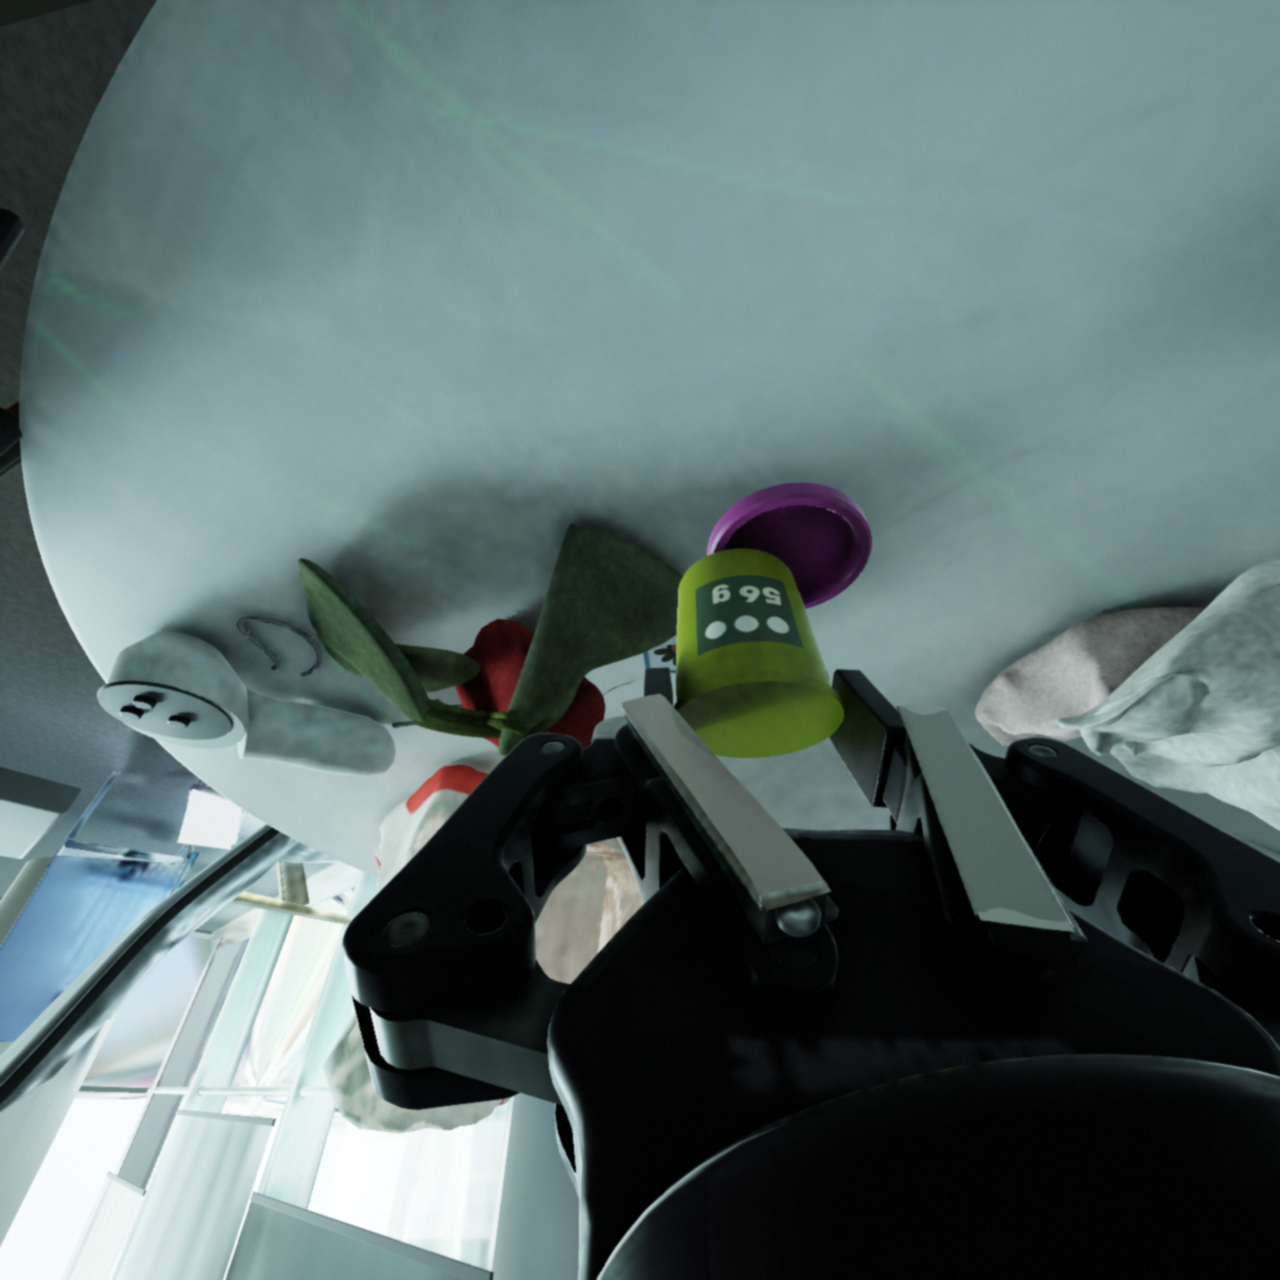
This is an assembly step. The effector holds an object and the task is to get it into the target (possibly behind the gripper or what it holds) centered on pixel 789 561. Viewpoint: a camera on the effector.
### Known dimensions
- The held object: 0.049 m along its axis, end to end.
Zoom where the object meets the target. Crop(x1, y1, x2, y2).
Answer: crop(570, 350, 1010, 790)
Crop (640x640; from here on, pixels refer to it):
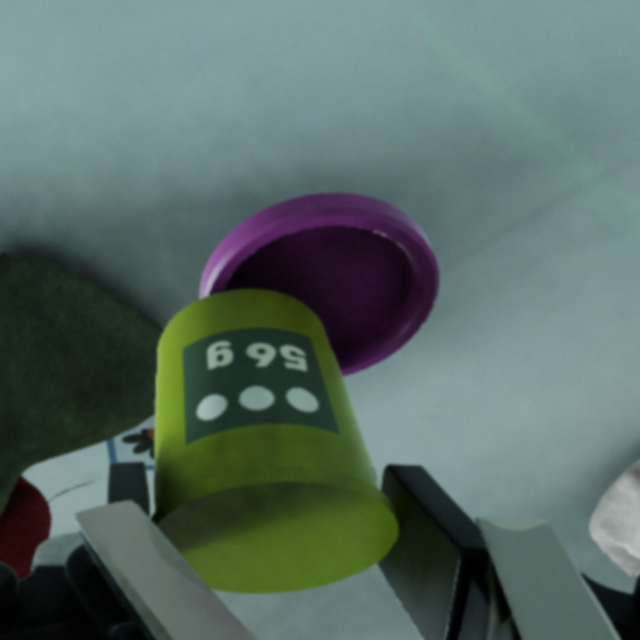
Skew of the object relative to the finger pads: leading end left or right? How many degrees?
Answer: 0°
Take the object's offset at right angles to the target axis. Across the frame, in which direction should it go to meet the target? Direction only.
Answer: right
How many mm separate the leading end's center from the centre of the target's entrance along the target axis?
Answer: 2.4 mm
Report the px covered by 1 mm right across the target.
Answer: 4.8
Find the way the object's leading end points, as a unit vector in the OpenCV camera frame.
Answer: [0.01, -0.82, 0.57]
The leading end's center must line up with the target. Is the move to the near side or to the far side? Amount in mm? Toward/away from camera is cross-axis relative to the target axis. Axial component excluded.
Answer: near side, 5.3 mm
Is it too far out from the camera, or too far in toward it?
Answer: Too far out from the camera, 5.3 mm.
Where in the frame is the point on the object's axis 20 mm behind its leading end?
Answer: [247, 417]
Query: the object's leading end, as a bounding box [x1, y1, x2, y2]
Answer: [157, 286, 324, 393]
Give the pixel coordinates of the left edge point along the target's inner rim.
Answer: [219, 323]
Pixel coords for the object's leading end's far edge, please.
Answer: [250, 392]
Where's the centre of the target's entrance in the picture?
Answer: [318, 306]
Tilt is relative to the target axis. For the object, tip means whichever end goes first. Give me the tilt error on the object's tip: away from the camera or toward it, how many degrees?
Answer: Toward the camera, 4°
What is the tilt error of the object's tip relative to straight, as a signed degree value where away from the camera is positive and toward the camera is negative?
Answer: -4°
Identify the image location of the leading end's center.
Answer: [240, 344]
